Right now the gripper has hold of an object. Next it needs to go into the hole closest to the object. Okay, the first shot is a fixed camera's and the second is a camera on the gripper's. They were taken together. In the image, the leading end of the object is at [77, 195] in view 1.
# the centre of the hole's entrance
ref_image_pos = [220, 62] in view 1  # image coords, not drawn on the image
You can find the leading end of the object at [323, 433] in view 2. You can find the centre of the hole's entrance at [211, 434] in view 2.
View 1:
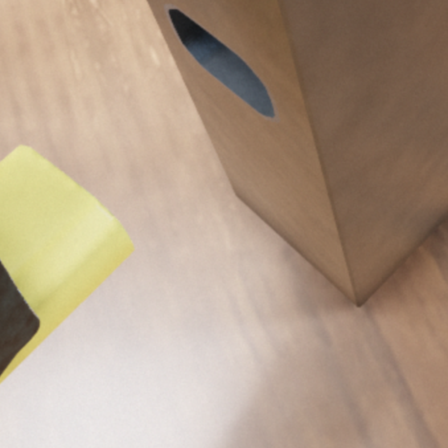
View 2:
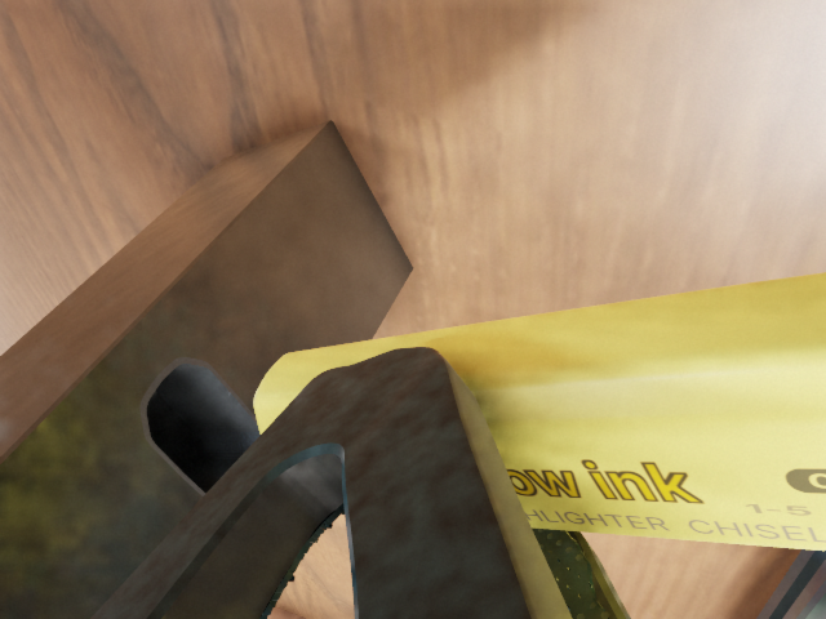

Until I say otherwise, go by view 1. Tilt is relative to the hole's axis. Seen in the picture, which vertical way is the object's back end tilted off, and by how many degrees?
Down, 2.8°

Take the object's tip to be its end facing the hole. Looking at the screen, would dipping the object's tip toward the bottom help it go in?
Yes

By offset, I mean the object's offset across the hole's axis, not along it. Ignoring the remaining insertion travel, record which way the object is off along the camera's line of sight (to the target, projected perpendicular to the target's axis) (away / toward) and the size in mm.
Toward, 7.0 mm

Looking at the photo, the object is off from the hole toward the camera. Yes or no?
Yes

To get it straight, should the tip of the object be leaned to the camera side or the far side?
Lean it 7.8° to the camera side.

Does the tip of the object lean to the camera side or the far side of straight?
It leans to the far side, by 7.8°.

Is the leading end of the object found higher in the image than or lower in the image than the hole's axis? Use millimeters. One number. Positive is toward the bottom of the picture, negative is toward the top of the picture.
+1.7

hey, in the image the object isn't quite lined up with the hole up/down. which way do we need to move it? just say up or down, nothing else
up
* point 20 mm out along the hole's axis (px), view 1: [128, 138]
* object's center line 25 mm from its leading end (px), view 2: [473, 429]
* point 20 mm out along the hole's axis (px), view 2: [296, 434]
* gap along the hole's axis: 32.0 mm
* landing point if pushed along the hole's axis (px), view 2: [174, 433]
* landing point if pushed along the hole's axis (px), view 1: [236, 63]

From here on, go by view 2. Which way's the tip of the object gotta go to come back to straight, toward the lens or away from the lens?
Toward

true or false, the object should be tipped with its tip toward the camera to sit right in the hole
true
